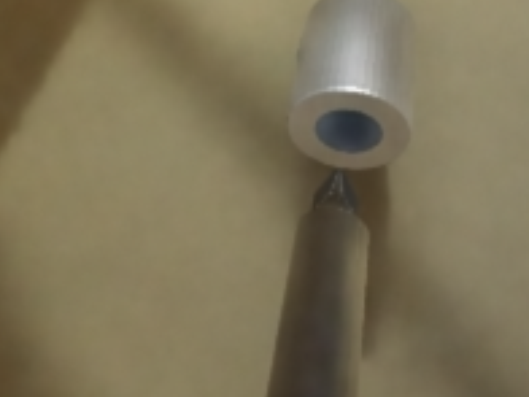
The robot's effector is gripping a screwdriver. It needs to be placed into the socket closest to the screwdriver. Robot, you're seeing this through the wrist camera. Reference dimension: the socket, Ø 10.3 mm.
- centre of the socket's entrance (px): (348,131)
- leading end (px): (339,170)
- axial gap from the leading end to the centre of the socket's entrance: 8.3 mm
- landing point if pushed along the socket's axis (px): (345,124)
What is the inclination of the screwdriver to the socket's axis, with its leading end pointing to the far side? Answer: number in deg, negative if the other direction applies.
11
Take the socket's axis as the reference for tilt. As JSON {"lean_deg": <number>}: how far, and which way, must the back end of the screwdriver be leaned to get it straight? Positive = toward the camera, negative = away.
{"lean_deg": -11}
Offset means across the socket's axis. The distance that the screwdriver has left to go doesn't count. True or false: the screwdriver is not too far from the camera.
True
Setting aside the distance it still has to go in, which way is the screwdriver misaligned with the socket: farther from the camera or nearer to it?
Nearer
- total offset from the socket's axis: 1.7 mm
